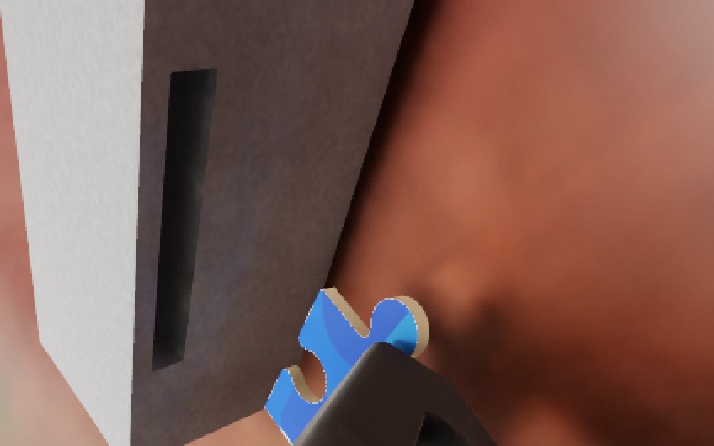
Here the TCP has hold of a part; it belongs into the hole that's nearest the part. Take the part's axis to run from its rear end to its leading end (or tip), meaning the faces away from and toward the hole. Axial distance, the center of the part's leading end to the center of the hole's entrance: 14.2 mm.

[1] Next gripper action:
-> Tilt the part's rear end 3 degrees to the right, pivoting on its leading end. Twist it 7 degrees anticlockwise, as seen from its rear end. Shift the part 3.5 mm to the left and 21.1 mm toward the viewer. Then push it straight in.
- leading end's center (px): (296,351)
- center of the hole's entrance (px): (178,247)
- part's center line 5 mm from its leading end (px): (312,372)
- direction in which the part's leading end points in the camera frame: [-0.58, -0.74, 0.35]
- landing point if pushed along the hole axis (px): (248,296)
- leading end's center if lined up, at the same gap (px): (232,312)
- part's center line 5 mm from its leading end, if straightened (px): (313,371)
